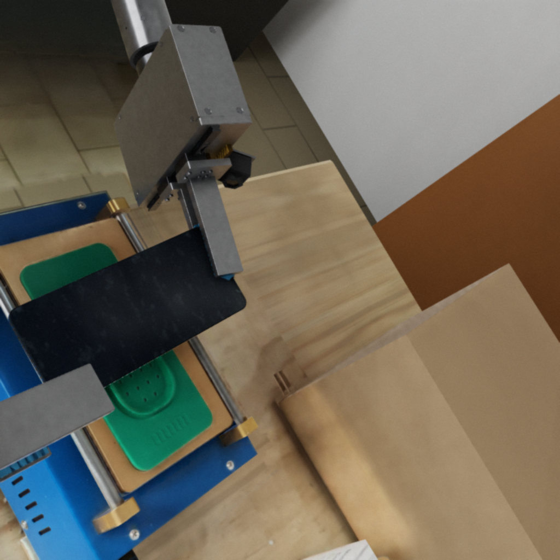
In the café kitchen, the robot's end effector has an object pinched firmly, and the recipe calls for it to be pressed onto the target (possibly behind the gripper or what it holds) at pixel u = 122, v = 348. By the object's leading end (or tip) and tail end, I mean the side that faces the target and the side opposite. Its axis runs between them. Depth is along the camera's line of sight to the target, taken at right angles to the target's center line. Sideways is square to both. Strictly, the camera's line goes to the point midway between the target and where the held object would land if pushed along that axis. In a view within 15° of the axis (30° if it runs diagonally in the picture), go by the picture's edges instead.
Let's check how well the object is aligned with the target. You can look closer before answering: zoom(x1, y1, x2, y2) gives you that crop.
zoom(0, 220, 330, 550)
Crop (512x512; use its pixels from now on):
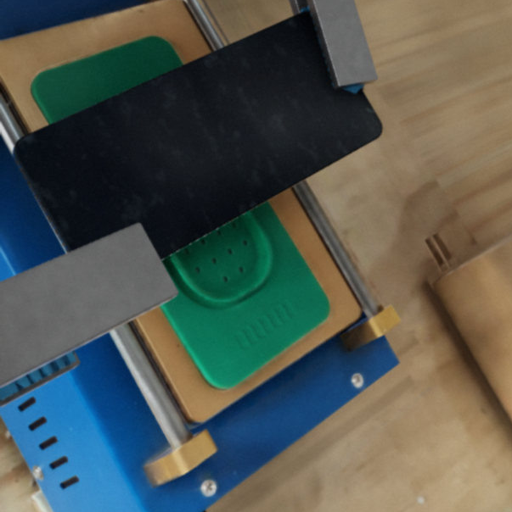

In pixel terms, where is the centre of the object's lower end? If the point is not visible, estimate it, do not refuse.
(212, 140)

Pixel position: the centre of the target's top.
(190, 199)

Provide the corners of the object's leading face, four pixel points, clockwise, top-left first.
(6, 145), (310, 10), (383, 135), (93, 298)

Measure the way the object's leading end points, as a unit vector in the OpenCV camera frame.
[-0.48, 0.32, 0.82]

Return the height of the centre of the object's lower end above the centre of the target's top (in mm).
36

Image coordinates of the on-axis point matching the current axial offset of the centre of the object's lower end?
(227, 169)

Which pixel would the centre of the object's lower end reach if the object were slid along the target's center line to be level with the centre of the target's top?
(176, 171)

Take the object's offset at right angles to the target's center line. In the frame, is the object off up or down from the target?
up

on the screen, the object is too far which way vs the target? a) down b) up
b

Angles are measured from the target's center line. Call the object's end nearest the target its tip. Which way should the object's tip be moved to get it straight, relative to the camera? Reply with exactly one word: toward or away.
toward

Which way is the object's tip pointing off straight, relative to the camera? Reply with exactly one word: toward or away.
away
